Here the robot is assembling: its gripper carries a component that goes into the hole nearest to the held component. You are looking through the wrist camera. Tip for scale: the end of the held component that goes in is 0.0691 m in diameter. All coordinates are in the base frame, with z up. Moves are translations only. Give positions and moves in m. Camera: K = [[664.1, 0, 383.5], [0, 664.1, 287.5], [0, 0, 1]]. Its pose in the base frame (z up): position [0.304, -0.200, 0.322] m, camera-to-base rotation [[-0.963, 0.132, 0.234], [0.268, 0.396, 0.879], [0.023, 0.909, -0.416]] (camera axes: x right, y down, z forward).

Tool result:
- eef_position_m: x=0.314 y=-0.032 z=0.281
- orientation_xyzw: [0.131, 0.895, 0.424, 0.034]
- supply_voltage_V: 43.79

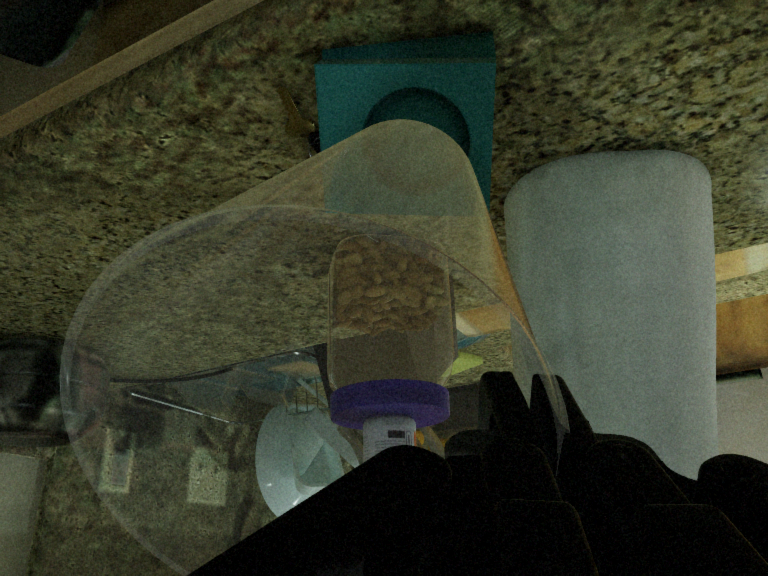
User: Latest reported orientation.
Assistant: [0.131, 0.895, 0.424, 0.034]
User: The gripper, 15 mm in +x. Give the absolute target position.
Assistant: x=0.329 y=-0.032 z=0.281
